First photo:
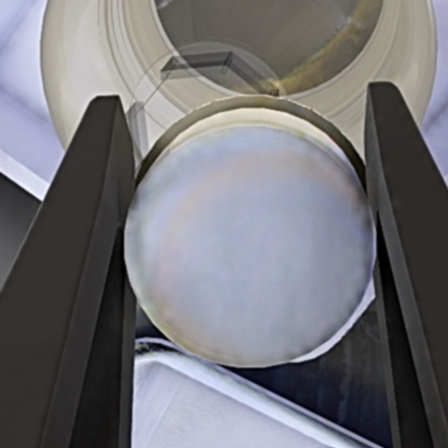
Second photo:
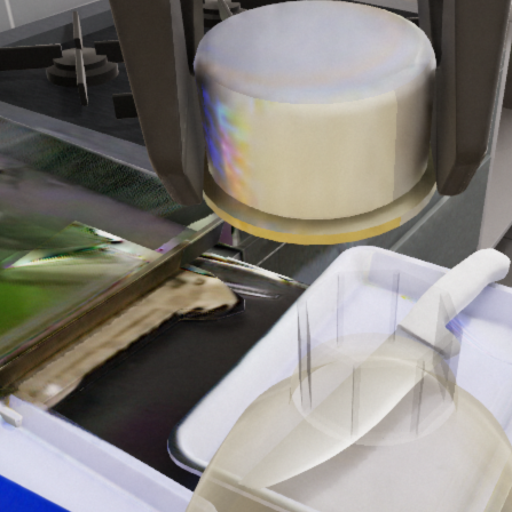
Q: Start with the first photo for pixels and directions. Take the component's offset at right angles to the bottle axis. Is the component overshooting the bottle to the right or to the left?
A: right

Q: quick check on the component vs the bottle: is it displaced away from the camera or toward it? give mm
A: away from the camera, 1.9 mm

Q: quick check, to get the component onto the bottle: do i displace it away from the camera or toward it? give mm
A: toward the camera, 1.9 mm

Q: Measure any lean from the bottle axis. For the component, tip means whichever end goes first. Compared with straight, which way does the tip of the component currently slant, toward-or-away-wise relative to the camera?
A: Away from the camera

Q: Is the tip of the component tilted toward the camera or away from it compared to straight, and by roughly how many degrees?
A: Away from the camera, 6°
